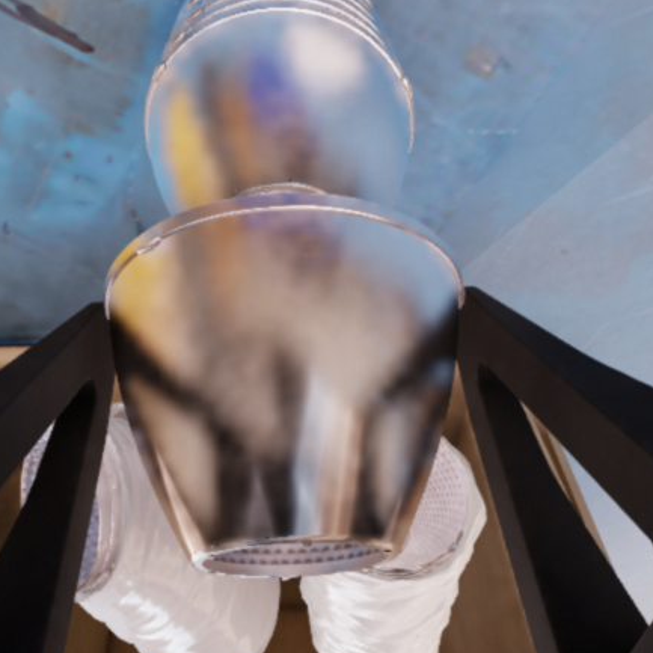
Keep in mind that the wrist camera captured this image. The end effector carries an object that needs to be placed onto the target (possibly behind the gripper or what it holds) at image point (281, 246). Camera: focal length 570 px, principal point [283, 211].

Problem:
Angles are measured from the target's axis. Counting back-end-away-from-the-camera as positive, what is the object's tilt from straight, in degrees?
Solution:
12 degrees
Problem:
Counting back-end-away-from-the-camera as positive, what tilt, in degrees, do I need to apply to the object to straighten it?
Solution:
-12 degrees
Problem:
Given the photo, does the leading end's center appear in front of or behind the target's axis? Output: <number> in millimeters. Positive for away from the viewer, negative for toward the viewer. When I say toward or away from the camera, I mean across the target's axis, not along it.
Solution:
9.8
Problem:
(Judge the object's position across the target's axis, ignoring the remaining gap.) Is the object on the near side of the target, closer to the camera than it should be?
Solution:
No
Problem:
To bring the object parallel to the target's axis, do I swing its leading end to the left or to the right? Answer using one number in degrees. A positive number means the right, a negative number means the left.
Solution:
1
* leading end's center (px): [284, 307]
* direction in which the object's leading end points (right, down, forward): [-0.04, -0.76, 0.64]
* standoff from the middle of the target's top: 7.8 mm
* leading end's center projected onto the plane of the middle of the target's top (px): [283, 280]
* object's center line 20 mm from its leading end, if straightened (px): [285, 391]
